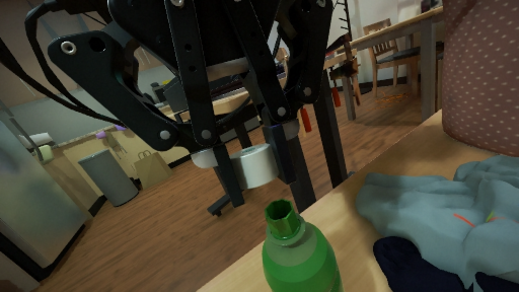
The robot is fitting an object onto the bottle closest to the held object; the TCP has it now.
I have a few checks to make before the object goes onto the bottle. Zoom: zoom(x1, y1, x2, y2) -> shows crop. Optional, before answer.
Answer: zoom(180, 122, 350, 292)
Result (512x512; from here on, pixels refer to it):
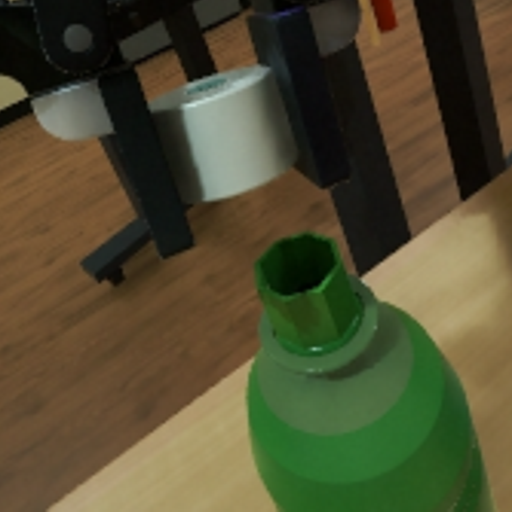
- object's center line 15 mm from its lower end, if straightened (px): [211, 115]
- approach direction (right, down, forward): [0.33, 0.88, 0.34]
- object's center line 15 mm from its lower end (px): [214, 109]
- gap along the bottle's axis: 0.0368 m
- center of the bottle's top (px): [296, 263]
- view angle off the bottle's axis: 49°

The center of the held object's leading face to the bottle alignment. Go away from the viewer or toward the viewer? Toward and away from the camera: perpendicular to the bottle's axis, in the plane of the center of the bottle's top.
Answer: away

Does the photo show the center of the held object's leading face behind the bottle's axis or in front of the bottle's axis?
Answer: in front

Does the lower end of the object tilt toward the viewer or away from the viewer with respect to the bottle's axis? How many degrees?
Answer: 11° toward

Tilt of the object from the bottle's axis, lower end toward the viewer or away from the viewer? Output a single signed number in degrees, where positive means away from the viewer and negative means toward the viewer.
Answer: -11
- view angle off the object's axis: 72°
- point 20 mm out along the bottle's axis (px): [273, 203]
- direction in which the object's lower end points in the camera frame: [0.30, 0.94, 0.14]

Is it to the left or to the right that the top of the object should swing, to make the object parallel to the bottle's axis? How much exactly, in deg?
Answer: 3° left

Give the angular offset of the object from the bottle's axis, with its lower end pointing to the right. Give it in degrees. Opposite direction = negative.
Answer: -3
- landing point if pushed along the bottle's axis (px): [284, 293]
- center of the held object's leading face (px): [235, 172]

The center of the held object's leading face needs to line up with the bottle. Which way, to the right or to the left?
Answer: right

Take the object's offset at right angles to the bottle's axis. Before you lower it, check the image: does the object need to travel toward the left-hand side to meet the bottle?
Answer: No
